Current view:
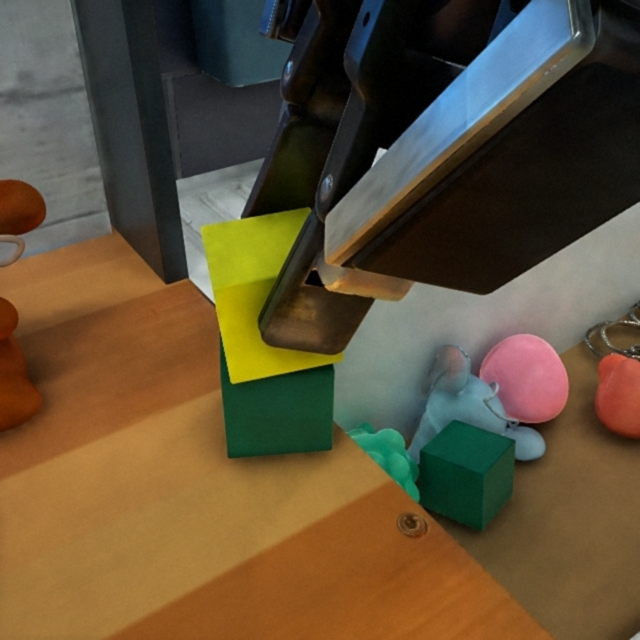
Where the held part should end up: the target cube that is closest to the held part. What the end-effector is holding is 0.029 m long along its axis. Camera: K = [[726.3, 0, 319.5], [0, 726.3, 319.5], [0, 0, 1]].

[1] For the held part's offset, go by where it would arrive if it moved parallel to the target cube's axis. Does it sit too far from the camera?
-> No.

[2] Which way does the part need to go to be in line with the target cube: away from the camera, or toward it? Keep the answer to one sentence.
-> It needs to go away from the camera.

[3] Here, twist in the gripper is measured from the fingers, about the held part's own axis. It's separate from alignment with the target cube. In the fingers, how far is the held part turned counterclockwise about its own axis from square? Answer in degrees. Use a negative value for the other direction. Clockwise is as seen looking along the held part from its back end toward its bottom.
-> 3

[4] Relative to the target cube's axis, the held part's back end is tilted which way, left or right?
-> left

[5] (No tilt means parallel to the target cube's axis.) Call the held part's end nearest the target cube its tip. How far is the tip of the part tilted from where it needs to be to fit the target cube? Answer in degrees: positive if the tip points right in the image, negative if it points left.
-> +5°

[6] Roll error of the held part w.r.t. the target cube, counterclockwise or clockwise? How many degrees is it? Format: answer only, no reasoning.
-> 6° counterclockwise

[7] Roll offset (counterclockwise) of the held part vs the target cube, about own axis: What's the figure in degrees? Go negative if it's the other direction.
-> 6

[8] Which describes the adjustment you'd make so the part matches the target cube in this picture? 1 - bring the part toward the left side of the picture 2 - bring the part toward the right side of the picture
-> 1

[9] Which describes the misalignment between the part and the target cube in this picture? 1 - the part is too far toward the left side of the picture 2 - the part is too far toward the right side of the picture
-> 2

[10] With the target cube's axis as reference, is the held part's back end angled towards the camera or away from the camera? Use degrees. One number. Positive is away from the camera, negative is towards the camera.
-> -1

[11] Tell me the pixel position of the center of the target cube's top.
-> [274, 340]

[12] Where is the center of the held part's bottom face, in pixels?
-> [278, 338]

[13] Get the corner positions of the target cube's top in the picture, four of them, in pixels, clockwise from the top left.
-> [218, 312], [321, 306], [335, 370], [219, 379]

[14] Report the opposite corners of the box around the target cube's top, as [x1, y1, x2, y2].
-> [218, 306, 335, 379]

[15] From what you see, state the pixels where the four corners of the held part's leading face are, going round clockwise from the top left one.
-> [217, 317], [318, 298], [344, 362], [231, 385]

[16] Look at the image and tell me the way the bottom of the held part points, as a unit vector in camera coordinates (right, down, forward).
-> [0.07, 0.79, 0.60]

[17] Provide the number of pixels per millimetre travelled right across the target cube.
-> 3.7

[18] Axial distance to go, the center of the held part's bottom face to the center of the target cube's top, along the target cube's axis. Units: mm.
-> 1.9 mm

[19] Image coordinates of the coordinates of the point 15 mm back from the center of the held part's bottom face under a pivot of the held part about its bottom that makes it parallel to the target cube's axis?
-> [276, 291]

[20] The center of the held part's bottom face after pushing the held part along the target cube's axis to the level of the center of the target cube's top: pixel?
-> [278, 344]
